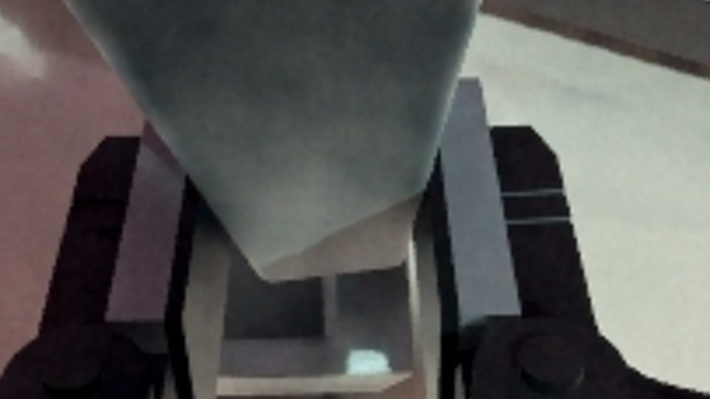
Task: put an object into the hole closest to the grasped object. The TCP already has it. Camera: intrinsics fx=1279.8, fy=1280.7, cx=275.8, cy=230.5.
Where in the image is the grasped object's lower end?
(324, 200)
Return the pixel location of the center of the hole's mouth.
(259, 263)
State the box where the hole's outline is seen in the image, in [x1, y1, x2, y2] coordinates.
[182, 187, 338, 341]
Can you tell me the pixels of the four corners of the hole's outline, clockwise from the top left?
(182, 190), (333, 187), (338, 337), (184, 341)
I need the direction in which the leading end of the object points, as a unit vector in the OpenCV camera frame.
[0.06, 0.14, 0.99]
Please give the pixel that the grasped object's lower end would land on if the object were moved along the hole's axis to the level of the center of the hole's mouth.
(320, 212)
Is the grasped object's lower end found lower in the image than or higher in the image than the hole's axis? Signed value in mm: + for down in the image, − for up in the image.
-7.7
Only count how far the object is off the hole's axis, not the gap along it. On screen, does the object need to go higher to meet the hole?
No
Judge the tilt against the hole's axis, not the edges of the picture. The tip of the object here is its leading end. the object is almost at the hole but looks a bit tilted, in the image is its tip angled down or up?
its tip is angled up.
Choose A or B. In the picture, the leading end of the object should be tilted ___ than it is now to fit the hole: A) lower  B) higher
A
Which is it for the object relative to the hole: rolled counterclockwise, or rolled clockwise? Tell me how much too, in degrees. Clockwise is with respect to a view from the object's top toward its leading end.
Counterclockwise, 5 deg
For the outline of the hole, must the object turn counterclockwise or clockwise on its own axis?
Clockwise
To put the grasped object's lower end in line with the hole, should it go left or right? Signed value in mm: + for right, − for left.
-9.0
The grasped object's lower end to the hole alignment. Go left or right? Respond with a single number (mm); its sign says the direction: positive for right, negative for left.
-9.0
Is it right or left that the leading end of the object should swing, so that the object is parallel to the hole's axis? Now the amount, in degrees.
Left, 5 deg
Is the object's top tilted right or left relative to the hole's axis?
Left
